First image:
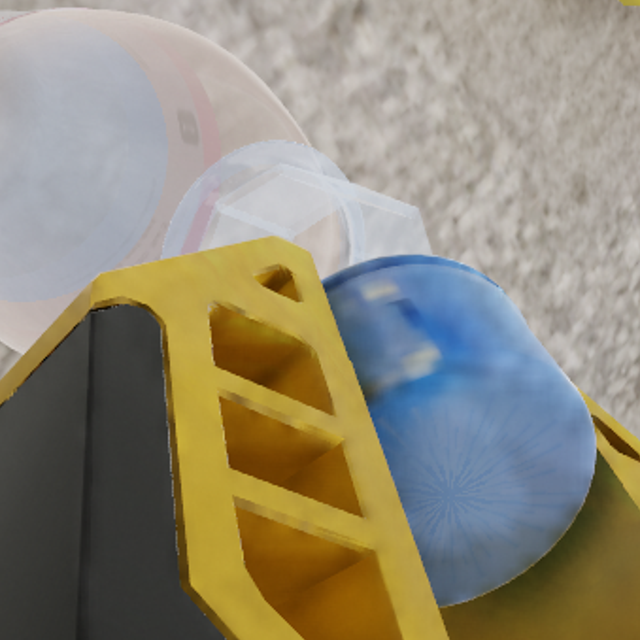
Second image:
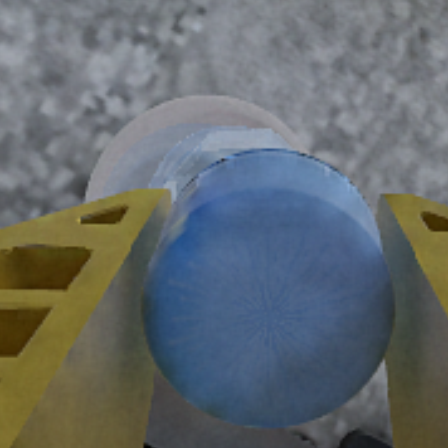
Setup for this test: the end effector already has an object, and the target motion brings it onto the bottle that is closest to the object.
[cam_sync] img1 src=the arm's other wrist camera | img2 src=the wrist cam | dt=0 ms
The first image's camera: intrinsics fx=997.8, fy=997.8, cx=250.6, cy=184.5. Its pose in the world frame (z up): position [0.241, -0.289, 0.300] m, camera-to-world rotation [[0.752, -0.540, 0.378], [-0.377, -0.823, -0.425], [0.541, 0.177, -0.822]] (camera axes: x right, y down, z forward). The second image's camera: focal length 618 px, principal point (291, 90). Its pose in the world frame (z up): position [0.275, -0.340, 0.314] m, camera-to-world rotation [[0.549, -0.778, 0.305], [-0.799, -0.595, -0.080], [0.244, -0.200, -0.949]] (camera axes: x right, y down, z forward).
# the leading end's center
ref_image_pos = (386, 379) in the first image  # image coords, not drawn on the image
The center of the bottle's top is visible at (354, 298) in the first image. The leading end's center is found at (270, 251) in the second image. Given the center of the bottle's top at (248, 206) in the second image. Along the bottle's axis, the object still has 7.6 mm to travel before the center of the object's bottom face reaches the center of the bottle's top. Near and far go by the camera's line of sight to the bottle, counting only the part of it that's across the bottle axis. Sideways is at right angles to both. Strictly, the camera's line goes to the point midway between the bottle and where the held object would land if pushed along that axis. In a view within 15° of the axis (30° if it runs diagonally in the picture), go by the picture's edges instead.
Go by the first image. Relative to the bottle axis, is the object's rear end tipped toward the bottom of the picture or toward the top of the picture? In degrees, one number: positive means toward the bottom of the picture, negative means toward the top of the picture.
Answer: 21
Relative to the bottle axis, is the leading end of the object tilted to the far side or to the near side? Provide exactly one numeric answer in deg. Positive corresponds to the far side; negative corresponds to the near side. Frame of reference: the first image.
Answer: 12
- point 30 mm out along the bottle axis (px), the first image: (559, 387)
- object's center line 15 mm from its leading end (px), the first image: (435, 468)
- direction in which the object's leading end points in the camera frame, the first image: [-0.19, -0.41, 0.89]
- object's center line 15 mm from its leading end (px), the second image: (268, 301)
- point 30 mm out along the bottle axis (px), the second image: (293, 201)
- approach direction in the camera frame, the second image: [-0.24, 0.20, 0.95]
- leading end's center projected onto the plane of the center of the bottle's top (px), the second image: (260, 249)
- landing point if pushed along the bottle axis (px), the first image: (344, 357)
